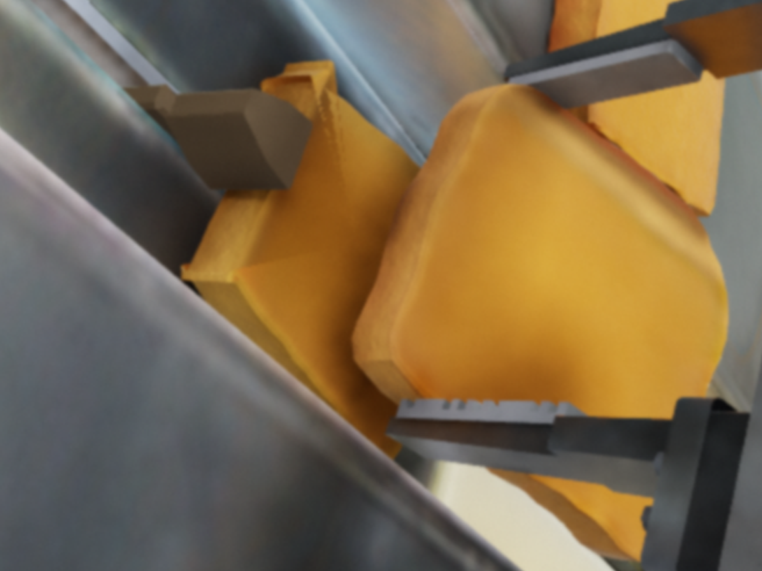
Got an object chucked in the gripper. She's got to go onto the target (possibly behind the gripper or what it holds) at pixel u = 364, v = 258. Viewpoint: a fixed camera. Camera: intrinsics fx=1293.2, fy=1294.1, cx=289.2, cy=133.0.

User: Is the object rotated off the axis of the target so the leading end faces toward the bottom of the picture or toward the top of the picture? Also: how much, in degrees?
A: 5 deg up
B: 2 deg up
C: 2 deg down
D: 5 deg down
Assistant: D
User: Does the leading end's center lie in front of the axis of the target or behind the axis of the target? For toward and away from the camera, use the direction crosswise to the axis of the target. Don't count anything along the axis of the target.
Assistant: behind
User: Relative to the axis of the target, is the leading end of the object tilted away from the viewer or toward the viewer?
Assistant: away
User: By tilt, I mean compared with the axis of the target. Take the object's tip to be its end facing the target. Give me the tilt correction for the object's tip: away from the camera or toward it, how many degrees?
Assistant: Toward the camera, 17°
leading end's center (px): (539, 311)
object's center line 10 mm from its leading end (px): (574, 309)
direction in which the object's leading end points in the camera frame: [-0.60, 0.15, 0.79]
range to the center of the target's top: 28.9 cm
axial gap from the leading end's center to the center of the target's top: 31 mm
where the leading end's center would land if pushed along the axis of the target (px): (419, 304)
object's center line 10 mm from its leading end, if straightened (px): (581, 313)
